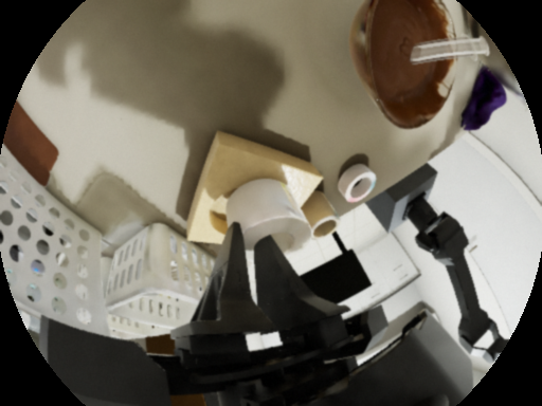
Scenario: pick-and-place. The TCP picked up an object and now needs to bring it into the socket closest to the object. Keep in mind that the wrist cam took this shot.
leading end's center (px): (260, 207)
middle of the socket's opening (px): (244, 214)
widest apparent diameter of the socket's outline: 71 px
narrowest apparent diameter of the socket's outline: 48 px
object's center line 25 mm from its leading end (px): (267, 229)
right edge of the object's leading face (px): (292, 197)
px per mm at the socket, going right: 1.1
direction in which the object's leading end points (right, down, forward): [-0.27, -0.65, 0.71]
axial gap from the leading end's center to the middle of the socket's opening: 3.4 mm
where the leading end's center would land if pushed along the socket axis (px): (259, 204)
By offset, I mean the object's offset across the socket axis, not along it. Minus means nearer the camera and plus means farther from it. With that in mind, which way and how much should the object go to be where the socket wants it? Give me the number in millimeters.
+6.4 mm
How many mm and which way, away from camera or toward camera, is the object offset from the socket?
6.4 mm toward the camera.
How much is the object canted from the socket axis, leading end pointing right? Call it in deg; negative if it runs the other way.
0.9
